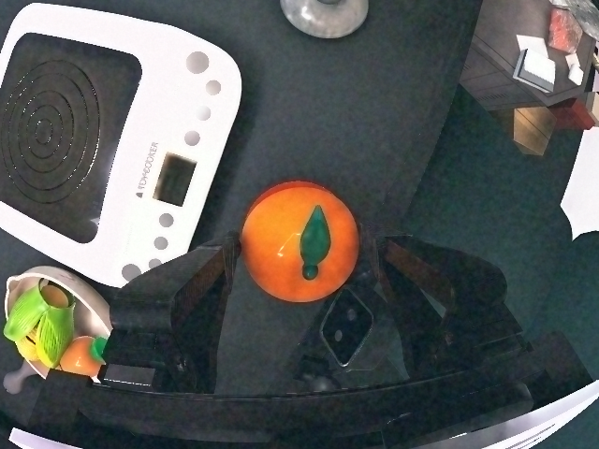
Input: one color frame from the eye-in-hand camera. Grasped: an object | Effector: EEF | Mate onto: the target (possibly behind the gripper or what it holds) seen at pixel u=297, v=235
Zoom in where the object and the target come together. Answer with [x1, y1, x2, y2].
[190, 160, 400, 370]
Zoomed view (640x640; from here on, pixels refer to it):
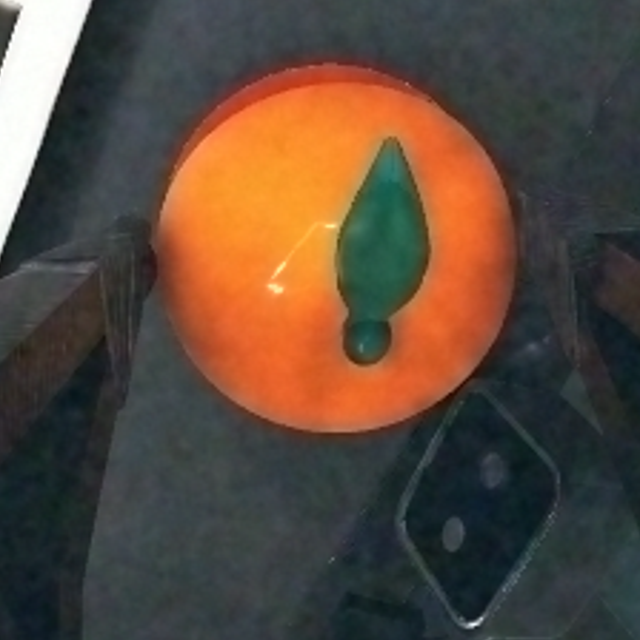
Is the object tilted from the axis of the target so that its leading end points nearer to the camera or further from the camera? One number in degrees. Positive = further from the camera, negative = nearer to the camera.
-11
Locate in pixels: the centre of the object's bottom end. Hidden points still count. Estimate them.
(335, 250)
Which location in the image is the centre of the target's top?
(328, 228)
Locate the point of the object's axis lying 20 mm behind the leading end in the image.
(351, 314)
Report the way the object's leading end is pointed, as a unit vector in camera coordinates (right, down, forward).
[-0.11, -0.43, 0.90]
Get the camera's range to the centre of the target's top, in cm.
17.0 cm
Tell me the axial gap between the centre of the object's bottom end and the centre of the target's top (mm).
14.4
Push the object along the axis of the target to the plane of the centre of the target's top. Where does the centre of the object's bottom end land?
(328, 226)
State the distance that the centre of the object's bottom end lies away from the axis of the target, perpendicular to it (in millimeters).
0.4
